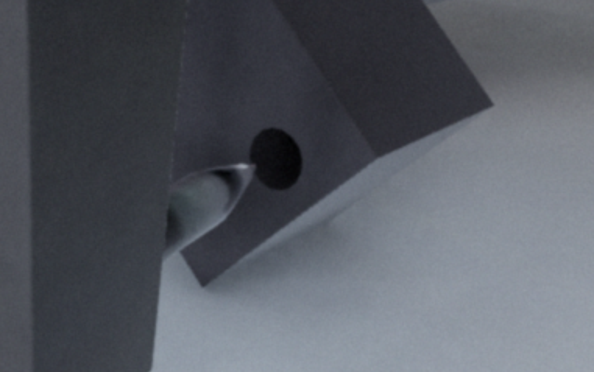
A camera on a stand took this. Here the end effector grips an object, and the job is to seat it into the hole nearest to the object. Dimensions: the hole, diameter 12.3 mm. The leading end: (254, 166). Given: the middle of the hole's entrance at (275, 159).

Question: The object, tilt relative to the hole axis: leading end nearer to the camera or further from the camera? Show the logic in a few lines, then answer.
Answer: Leading end at (254, 166)
30 mm back along its center line: (169, 220)
If it were straight, that would be at (145, 208)
The difference has a component of 16.6 px nearer to the camera
At about 4.21 px/mm, that's 16.6 / 4.21 = 3.9 mm
Its back end leans asin(3.9 / 30) = 7° that way, so its leading end points further from the camera
Final answer: Further
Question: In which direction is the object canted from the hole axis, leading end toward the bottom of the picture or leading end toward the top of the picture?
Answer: Up
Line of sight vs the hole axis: 38°
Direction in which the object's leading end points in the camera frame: [0.51, -0.39, 0.76]
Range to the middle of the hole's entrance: 16.0 cm
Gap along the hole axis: 7.3 mm
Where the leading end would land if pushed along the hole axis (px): (276, 158)
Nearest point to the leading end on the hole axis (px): (253, 168)
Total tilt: 10°
